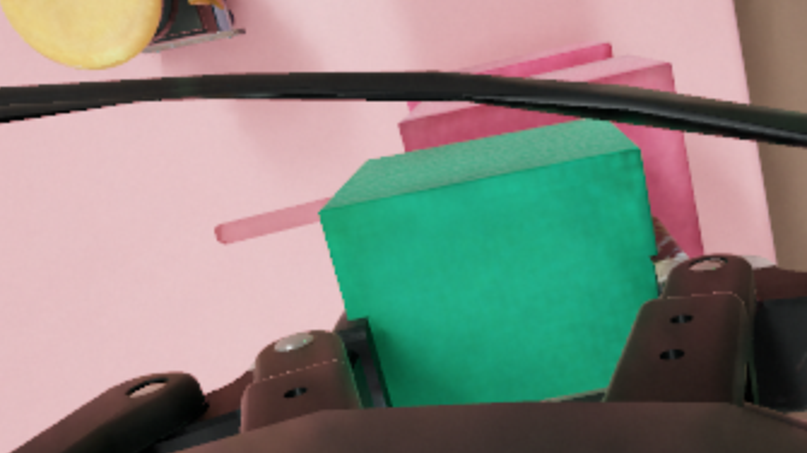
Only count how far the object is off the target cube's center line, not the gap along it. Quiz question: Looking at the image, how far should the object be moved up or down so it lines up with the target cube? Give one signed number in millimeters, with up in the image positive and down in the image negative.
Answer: +2.2 mm
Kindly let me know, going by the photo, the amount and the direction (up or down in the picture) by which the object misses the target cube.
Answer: Down, 2.2 mm
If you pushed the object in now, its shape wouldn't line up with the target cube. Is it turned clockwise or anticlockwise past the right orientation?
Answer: It's turned clockwise past it.
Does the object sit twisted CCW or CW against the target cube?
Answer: It sits twisted 2° CW.
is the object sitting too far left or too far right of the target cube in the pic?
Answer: too far left
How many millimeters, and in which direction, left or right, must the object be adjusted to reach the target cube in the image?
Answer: 12.4 mm, right
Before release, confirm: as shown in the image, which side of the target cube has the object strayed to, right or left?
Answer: Left
